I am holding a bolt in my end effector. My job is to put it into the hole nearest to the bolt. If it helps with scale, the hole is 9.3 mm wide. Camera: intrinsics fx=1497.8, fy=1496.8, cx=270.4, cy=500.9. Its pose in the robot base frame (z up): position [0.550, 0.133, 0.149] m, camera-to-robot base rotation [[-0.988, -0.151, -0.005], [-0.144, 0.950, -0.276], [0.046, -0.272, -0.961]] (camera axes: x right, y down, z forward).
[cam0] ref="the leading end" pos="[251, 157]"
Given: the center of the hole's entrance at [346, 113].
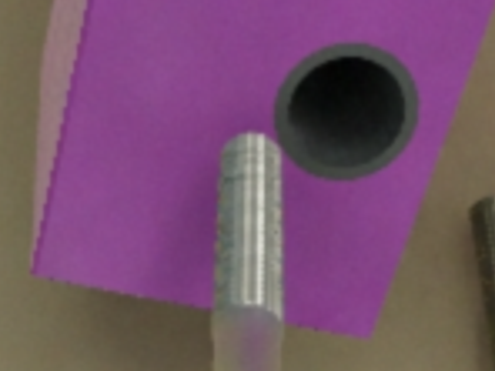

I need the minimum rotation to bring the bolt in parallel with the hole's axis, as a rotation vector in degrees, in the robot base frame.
[2, -3, 4]
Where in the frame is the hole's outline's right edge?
[404, 97]
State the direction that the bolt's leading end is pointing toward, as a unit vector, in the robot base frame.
[0.10, -0.83, -0.56]
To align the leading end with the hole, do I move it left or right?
Right
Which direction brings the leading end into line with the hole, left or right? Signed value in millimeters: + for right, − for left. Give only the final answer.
8.0
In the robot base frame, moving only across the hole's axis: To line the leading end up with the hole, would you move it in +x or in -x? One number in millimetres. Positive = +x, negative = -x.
-7.3
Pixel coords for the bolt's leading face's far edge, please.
[258, 184]
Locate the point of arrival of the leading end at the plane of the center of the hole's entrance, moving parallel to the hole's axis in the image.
[248, 141]
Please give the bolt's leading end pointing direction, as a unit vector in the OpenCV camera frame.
[0.00, -0.65, 0.76]
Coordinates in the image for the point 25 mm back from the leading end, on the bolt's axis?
[247, 339]
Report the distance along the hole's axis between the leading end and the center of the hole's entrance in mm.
2.7 mm
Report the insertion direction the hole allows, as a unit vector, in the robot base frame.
[0.19, -0.80, -0.57]
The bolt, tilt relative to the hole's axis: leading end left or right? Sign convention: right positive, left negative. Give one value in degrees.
6
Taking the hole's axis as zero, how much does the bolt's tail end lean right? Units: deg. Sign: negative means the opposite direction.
-6
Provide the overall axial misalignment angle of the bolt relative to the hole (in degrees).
6°
